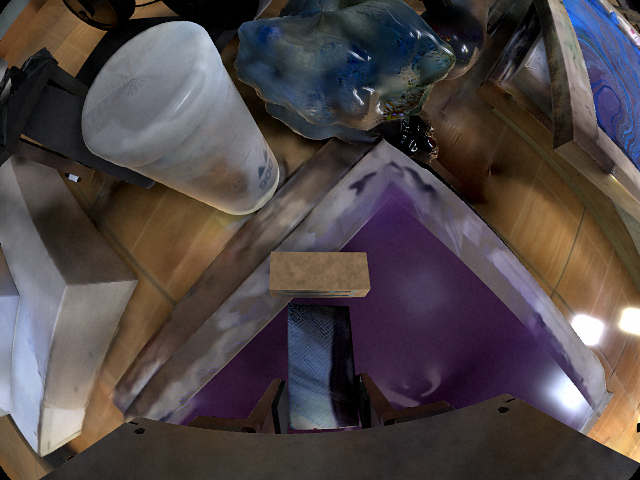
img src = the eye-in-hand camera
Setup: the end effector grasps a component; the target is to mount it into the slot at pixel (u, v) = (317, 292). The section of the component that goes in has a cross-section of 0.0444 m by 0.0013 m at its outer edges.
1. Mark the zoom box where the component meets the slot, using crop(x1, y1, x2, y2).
crop(180, 270, 390, 480)
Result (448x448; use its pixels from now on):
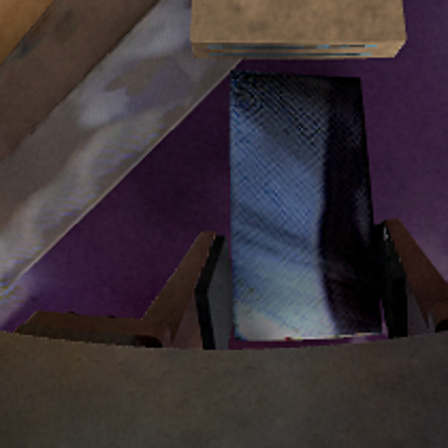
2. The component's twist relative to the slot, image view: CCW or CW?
CW
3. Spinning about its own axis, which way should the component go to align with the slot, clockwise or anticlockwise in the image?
It should go anticlockwise.
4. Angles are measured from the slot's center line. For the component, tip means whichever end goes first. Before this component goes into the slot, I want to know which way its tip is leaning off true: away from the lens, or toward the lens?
Away from the lens
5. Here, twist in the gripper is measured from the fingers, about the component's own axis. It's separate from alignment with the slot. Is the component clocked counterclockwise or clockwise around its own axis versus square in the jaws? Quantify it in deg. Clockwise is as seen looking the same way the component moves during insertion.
11 deg clockwise
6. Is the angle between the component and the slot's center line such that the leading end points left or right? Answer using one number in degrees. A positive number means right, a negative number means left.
-1
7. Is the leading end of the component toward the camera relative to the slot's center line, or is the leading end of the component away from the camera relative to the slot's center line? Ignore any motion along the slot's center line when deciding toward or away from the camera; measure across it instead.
Away
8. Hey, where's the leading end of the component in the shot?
(295, 73)
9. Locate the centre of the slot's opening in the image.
(293, 47)
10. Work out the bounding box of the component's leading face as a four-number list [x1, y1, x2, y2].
[229, 69, 360, 74]
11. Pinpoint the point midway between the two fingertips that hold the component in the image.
(303, 270)
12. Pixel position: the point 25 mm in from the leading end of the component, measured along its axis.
(299, 141)
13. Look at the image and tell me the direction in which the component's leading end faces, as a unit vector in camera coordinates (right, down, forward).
[-0.05, -0.71, 0.70]
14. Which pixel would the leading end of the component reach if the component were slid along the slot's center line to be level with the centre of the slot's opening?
(295, 63)
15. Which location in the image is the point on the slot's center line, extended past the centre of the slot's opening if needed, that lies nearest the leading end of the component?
(293, 57)
